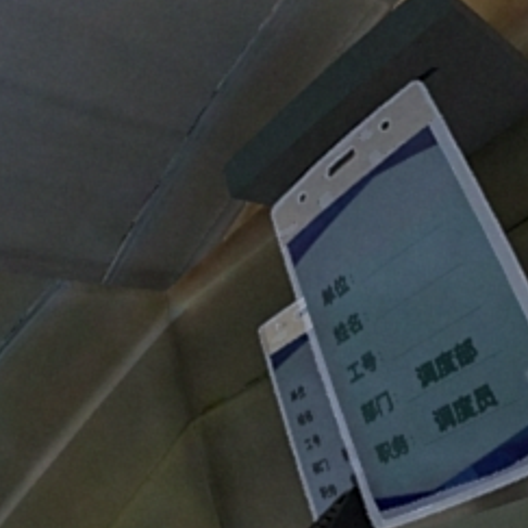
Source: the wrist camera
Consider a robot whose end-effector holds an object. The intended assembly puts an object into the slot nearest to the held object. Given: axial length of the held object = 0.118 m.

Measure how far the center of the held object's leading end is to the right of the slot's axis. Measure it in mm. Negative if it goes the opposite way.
-8.3
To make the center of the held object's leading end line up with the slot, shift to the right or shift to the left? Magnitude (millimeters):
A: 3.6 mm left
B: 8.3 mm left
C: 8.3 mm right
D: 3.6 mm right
C
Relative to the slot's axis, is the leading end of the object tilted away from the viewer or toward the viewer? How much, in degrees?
away, 3 deg
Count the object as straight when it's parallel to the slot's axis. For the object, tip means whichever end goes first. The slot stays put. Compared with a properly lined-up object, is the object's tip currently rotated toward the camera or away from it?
The tip is rotated 3° away from the camera.
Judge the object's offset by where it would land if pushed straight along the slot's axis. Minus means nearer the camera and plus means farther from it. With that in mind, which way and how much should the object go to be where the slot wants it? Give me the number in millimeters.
+9.3 mm
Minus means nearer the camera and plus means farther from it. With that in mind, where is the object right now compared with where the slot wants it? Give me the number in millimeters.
-9.3 mm
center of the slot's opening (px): (355, 130)
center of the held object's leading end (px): (336, 147)
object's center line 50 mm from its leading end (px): (387, 276)
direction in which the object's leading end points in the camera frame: [-0.33, -0.81, 0.48]
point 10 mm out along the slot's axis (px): (364, 152)
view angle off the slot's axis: 55 deg
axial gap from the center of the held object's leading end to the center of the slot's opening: 10.3 mm
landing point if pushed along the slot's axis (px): (327, 124)
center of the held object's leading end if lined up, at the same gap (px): (364, 153)
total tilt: 3 deg
